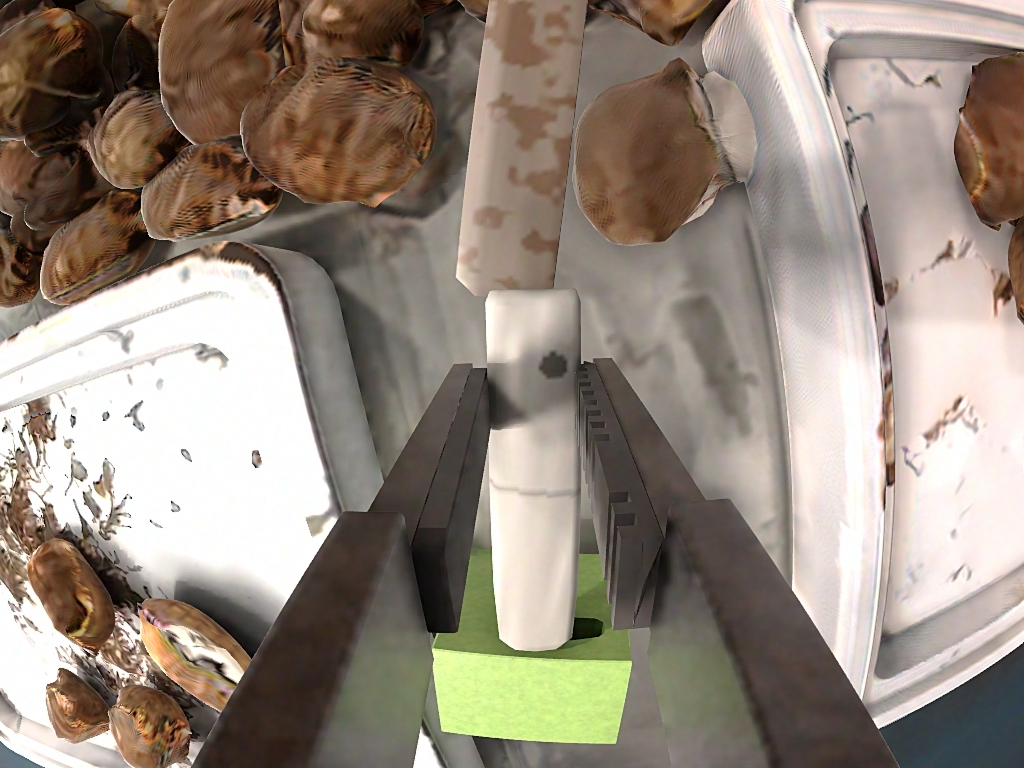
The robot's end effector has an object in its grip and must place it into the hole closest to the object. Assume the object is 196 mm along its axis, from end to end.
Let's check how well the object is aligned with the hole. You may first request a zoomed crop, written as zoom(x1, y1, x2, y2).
zoom(310, 338, 740, 768)
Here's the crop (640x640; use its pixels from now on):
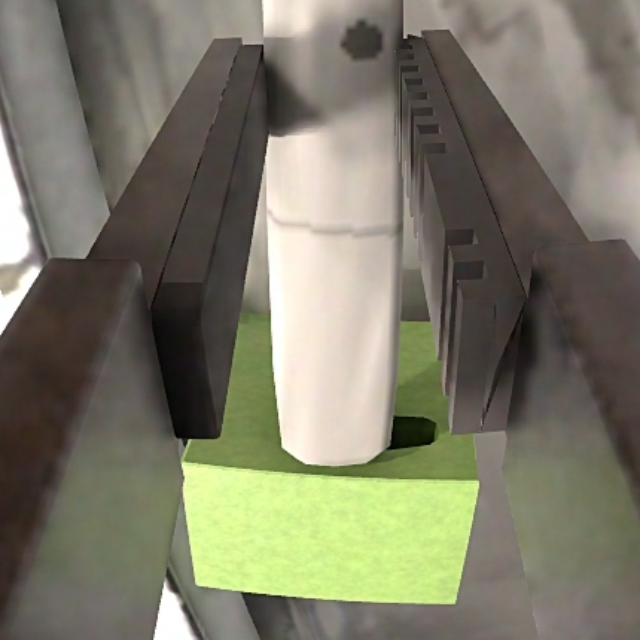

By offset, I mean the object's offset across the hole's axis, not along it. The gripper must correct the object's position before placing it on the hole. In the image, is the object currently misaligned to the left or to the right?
To the left

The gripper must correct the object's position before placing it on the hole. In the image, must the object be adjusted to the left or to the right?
To the right

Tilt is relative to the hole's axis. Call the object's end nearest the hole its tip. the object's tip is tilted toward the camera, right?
no

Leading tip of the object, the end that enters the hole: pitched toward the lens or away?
Away

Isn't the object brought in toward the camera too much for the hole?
Yes
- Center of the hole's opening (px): [387, 432]
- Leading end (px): [335, 456]
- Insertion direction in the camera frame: [0.00, 0.97, 0.23]
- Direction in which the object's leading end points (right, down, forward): [0.02, 0.91, 0.42]
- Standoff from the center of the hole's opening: 3.0 mm
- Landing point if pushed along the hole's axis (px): [335, 467]
